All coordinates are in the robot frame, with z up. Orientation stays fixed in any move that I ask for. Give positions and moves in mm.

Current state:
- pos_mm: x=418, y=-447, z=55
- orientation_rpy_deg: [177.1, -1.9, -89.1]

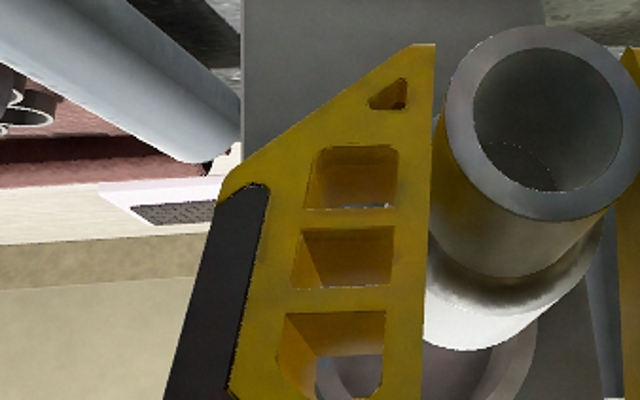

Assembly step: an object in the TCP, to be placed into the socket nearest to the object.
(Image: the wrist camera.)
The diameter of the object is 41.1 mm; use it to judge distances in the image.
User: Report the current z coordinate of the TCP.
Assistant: 55 mm
